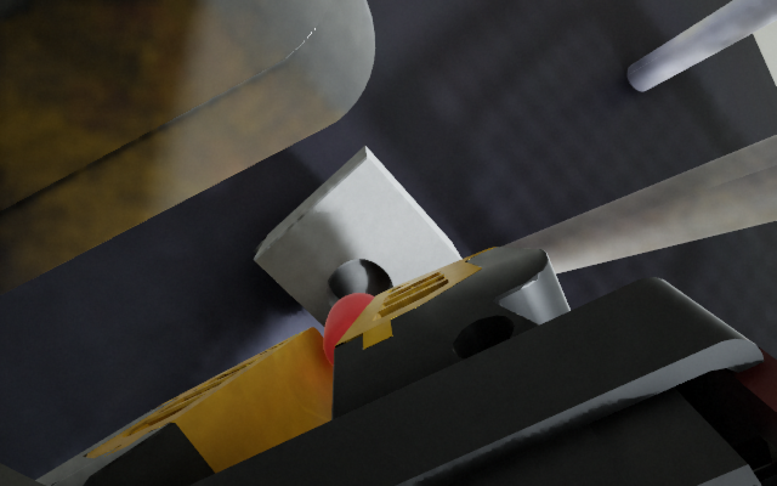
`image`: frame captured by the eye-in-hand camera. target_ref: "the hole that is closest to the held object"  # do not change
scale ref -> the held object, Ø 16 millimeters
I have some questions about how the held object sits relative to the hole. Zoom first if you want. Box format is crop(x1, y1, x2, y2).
crop(270, 240, 410, 380)
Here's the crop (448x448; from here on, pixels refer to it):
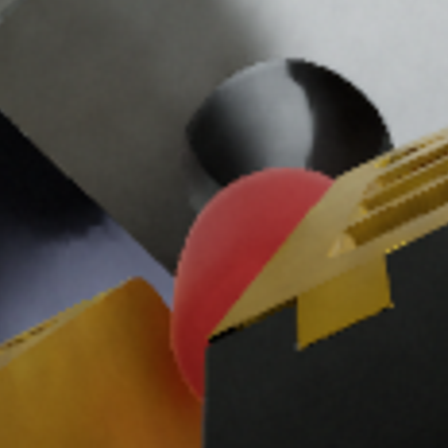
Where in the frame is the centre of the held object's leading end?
[287, 265]
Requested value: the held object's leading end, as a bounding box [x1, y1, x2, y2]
[183, 165, 391, 361]
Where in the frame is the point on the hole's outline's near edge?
[285, 58]
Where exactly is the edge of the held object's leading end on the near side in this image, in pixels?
[285, 164]
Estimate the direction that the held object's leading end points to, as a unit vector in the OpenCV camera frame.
[-0.01, -0.23, 0.97]
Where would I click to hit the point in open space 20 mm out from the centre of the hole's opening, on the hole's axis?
[289, 267]
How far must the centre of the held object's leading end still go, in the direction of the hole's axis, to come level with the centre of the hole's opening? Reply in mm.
10.1 mm
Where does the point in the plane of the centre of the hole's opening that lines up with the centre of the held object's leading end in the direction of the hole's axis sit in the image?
[286, 212]
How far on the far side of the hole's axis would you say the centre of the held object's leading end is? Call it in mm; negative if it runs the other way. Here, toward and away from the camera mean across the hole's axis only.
4.5
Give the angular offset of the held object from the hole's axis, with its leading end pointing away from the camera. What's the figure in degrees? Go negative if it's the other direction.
3.3
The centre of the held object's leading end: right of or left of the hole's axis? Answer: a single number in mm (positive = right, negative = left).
-0.1
